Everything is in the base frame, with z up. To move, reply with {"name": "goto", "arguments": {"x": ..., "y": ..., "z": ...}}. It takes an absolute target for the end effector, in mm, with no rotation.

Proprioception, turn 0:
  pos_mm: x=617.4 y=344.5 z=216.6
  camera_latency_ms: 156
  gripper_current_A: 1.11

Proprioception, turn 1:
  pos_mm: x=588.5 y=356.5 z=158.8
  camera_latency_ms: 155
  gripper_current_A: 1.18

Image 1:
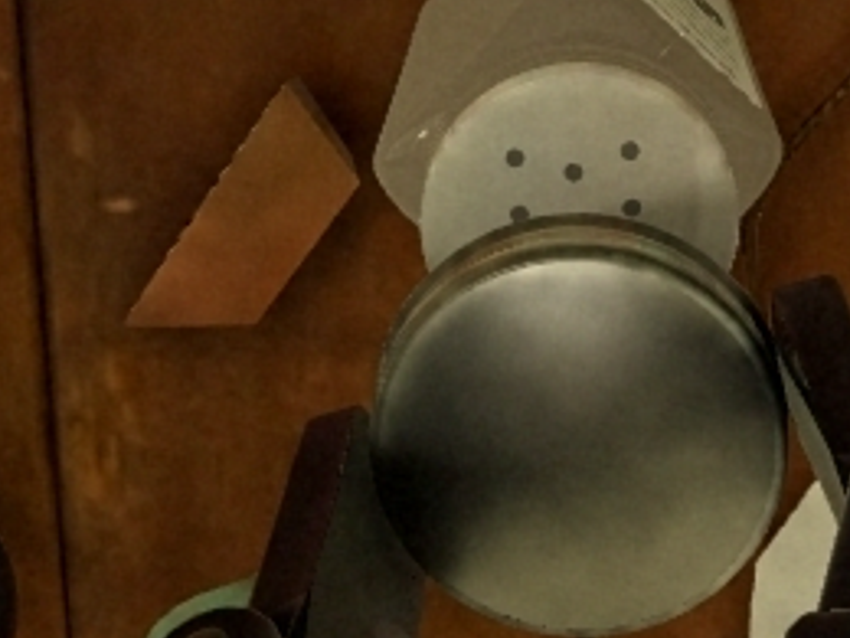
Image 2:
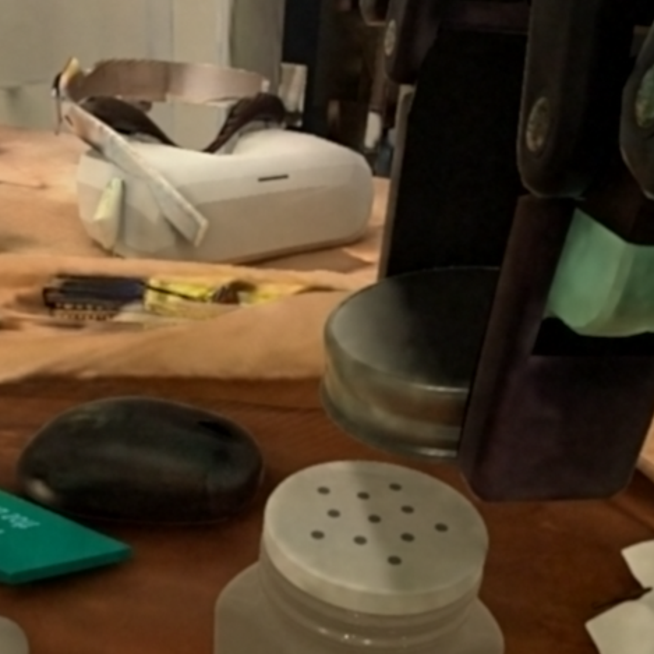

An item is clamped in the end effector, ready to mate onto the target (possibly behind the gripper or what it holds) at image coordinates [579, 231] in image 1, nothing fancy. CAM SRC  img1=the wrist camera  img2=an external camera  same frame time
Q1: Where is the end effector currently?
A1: x=588.5 y=356.5 z=158.8

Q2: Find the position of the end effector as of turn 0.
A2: x=617.4 y=344.5 z=216.6

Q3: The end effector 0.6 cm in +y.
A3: {"name": "goto", "arguments": {"x": 588.5, "y": 362.5, "z": 158.8}}
